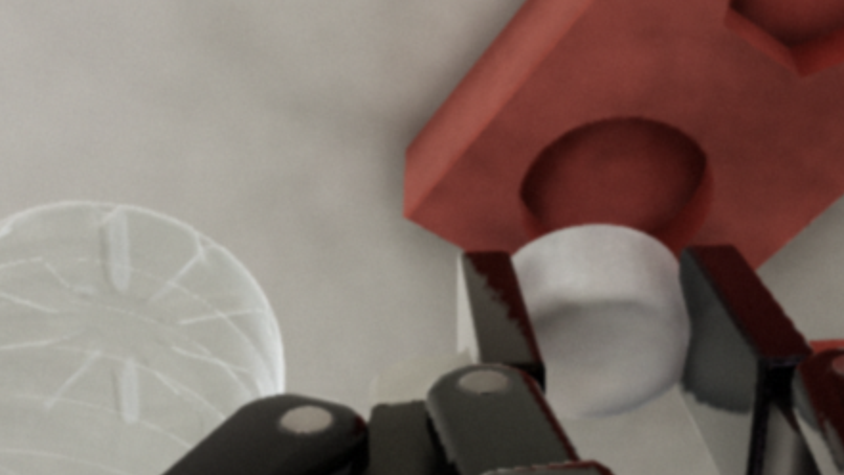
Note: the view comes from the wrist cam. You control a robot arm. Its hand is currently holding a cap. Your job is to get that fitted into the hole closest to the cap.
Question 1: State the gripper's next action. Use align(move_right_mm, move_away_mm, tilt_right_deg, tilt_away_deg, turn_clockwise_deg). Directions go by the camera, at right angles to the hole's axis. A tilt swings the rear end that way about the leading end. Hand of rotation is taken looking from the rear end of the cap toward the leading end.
align(6.2, -4.4, -1, -4, 0)
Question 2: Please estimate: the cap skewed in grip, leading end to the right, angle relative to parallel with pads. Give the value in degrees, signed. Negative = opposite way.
2
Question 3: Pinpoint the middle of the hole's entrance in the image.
(615, 199)
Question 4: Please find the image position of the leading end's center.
(586, 295)
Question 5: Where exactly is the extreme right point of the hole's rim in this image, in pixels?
(714, 183)
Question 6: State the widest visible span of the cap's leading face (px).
193
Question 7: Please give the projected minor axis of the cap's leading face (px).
131
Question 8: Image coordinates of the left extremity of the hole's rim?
(518, 214)
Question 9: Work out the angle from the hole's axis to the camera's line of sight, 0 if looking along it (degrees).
38
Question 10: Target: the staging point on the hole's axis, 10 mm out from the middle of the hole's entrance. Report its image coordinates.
(622, 241)
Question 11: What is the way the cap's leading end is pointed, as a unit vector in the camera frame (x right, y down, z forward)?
[-0.01, -0.74, 0.67]
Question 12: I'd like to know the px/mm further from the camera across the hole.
5.3
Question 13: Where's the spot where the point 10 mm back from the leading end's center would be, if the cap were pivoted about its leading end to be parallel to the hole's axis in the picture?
(592, 343)
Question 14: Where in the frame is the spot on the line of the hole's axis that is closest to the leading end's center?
(626, 265)
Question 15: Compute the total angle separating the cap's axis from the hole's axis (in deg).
4
